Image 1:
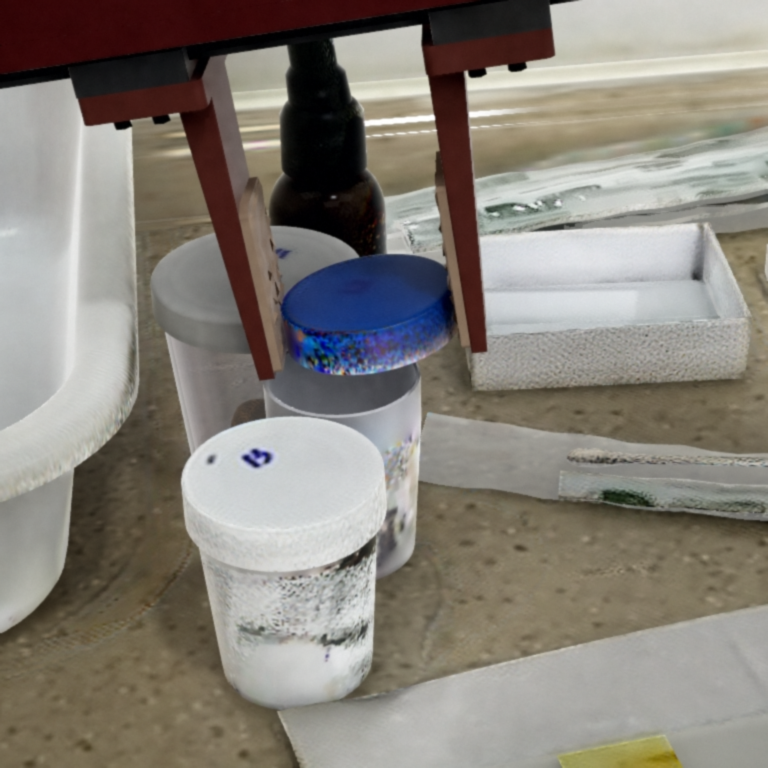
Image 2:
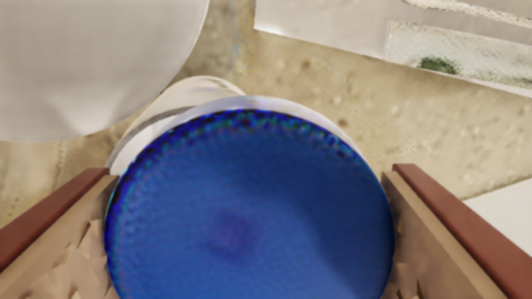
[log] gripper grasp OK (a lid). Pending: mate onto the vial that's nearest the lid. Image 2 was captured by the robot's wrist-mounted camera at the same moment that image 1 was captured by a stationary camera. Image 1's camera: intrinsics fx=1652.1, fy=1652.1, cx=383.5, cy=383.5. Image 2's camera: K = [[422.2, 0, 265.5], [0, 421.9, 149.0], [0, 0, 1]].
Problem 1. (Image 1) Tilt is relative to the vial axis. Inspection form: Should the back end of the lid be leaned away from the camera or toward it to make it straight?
The back end should be leaned 3° toward the camera.
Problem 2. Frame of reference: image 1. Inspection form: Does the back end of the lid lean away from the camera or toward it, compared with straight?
The back end leans 3° away from the camera.
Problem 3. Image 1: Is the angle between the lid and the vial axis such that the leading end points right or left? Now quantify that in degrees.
7° right
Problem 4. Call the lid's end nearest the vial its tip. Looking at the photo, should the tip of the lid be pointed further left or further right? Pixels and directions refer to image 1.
It should be pointed further left.
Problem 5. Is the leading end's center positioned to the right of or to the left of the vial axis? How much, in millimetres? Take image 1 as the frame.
8.0 mm right
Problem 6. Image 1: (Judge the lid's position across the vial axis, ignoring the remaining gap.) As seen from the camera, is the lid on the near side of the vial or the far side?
far
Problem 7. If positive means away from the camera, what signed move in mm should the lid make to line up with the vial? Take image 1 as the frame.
-1.0 mm
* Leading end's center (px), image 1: (374, 332)
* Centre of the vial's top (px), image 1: (341, 374)
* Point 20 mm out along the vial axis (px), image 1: (337, 298)
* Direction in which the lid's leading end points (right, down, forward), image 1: [0.16, 0.86, 0.47]
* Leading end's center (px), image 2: (251, 220)
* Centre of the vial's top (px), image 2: (203, 204)
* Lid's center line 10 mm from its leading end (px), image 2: (249, 253)
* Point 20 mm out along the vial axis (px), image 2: (201, 269)
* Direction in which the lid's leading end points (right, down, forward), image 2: [0.00, -0.29, 0.96]
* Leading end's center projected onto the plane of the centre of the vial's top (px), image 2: (246, 193)
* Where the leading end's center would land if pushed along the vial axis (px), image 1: (375, 370)
